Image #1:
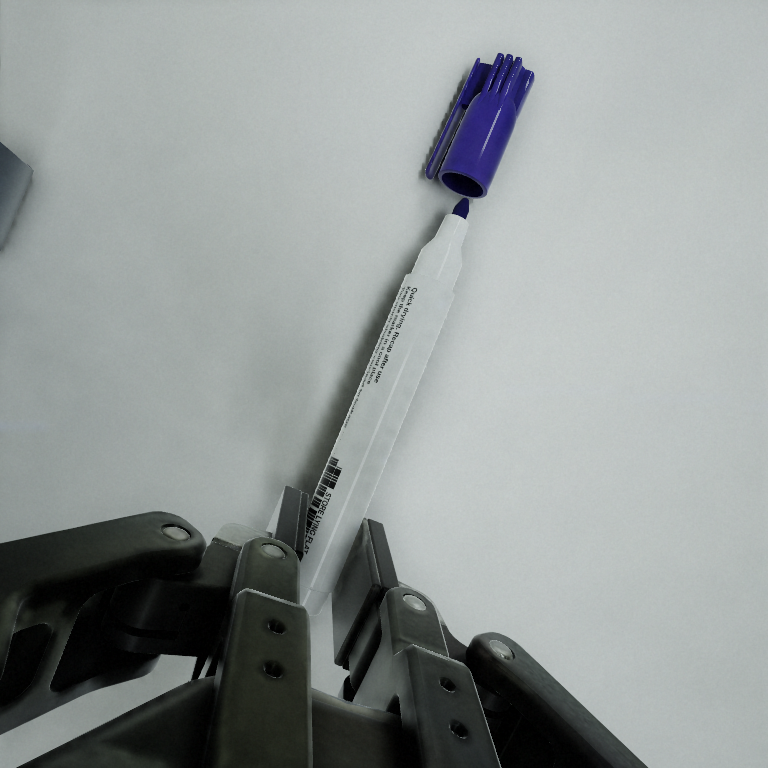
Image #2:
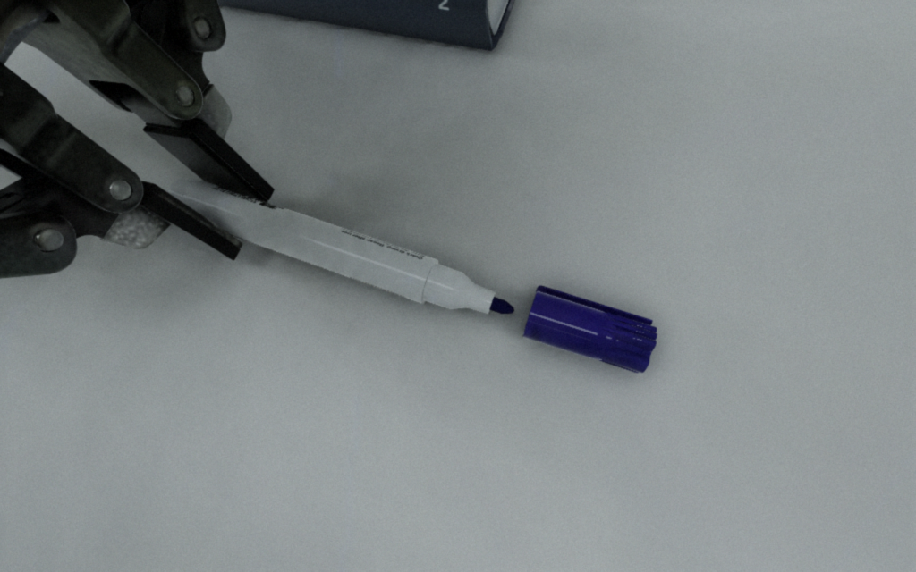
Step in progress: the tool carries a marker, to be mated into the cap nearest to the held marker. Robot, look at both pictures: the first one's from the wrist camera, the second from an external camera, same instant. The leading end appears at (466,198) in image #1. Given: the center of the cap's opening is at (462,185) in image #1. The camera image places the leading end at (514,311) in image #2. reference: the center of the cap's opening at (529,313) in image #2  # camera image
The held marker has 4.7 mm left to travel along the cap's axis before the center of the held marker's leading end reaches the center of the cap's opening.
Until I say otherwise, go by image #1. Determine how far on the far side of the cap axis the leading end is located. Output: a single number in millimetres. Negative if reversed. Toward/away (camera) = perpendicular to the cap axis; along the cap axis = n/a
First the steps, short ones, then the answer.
Image #1: leading end at (466,198), cap at (462,185)
Image #2: leading end at (514,311), cap at (529,313)
Let g be the gap along the axis, d the offset away from image #1's camera, and s the offset to the right in image #1
s ≈ 2.6 mm
In image #1 it looks 2.8 mm out along the axis: 0.92 g + 0.39 d = 2.8
In image #2 it looks 0.6 mm across the axis (down is positive): 0.45 d + 0.89 s = 0.6
Solving: g = 4.7 mm, d = -3.8 mm
=> -3.8

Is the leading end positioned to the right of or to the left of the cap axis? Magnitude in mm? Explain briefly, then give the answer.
Leading end at (466,198), cap at (462,185)
Gap along the axis ≈ 4.7 mm
Pushed straight in, it lands at (472,183)
Its miss has a component of 8.8 px to the right
Scale that way ≈ 3.42 px/mm
Offset = 8.8 / 3.42 = 2.6 mm
=> Right, 2.6 mm

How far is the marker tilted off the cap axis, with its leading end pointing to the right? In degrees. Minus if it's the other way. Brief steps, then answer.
Leading end at (466,198)
50 mm back along its center line: (401,355)
If it were straight, that would be at (398,356)
The difference has a component of 1.8 px to the right
At about 3.55 px/mm, that's 1.8 / 3.55 = 0.5 mm
Its rear end leans asin(0.5 / 50) = 1° that way, so its leading end points to the left
=> -1

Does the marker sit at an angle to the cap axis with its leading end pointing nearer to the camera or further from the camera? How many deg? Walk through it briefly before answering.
If it were straight, the marker would be seen about 68° from end-on
It's seen about 63° from end-on
Its rear end leans 68 - 63 = 5° nearer to the camera, so its leading end points further from the camera
=> Further, 5°

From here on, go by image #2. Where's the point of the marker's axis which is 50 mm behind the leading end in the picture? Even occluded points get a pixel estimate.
(369,260)

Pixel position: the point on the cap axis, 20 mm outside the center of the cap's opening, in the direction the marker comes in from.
(471,295)

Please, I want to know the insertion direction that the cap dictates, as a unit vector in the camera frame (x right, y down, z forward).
[0.94, 0.29, -0.20]

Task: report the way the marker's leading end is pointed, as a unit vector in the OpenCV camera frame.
[0.94, 0.32, -0.12]

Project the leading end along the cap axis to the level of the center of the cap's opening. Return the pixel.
(528,315)

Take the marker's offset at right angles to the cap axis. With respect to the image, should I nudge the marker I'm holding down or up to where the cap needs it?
up

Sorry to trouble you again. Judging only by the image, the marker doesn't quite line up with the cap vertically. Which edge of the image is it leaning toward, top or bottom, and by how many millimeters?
Bottom, 0.6 mm
